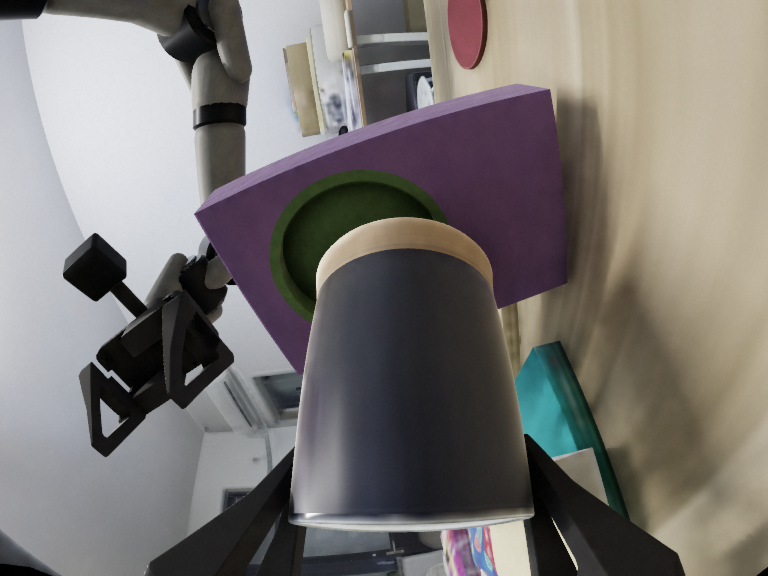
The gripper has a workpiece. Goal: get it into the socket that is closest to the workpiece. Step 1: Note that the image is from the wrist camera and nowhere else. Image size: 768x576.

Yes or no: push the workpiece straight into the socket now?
No. Swing the workpiece's rear end 10° right and 14° closer to the camera, pivoting on its leading end. Move the workpiece 17.0 mm left and 6.6 mm closer to the camera. Then push it straight in.
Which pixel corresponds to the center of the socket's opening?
[363, 262]
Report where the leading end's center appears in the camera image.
[404, 284]
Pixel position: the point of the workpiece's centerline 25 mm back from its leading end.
[406, 328]
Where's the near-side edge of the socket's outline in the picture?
[342, 183]
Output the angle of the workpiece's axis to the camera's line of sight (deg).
49
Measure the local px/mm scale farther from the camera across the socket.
1.8
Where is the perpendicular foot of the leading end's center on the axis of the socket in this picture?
[366, 281]
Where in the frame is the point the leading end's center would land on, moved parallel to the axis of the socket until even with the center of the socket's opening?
[398, 265]
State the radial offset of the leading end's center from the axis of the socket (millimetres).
18.2
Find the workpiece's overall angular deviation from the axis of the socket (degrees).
17
